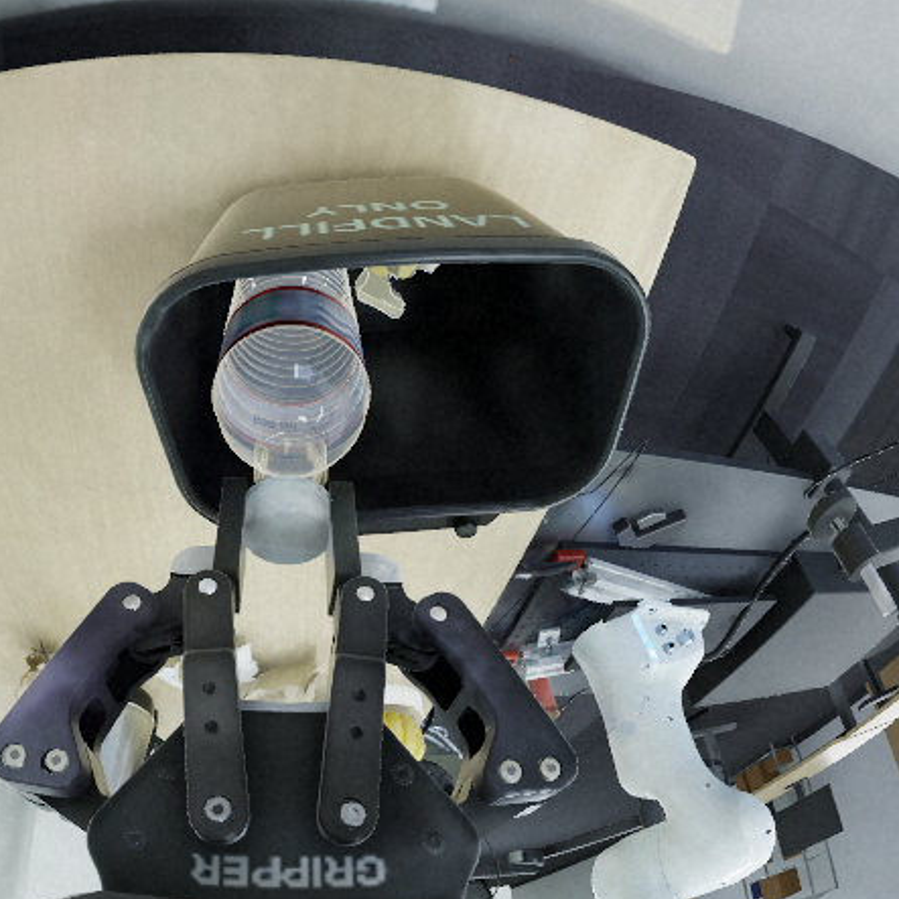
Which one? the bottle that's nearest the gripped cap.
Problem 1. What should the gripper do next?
Shift the gripped cap 3.9 mm away from the camera. Then push it straight on.
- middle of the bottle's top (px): [290, 476]
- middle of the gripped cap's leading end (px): [287, 509]
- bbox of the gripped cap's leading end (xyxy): [241, 475, 334, 539]
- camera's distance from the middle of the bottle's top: 19.4 cm
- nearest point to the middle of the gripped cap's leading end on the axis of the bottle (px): [290, 517]
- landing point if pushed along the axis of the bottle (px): [288, 468]
